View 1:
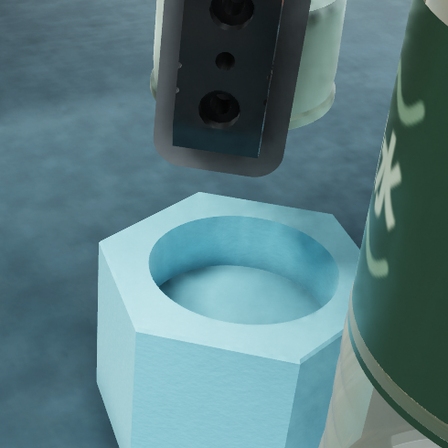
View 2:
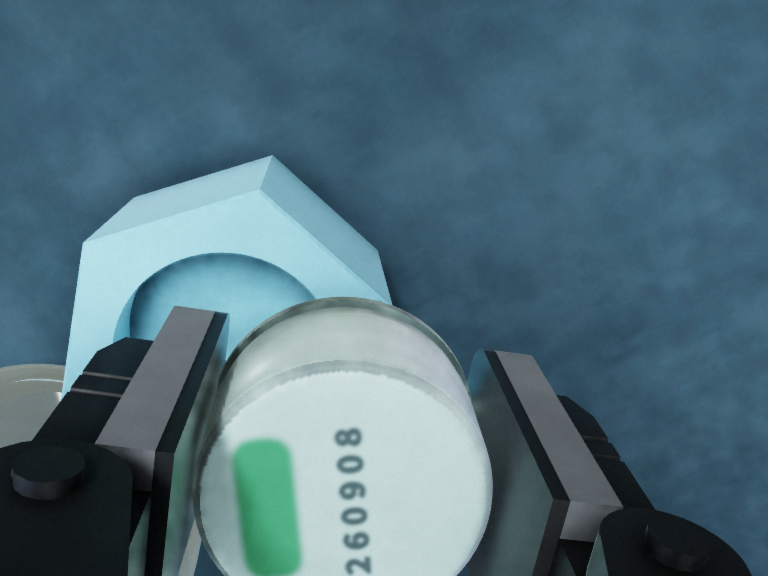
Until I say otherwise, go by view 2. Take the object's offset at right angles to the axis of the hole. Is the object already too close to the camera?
Yes
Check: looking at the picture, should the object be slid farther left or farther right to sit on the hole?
Farther left
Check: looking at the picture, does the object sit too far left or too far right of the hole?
Too far right
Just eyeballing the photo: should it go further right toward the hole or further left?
It should go further left.
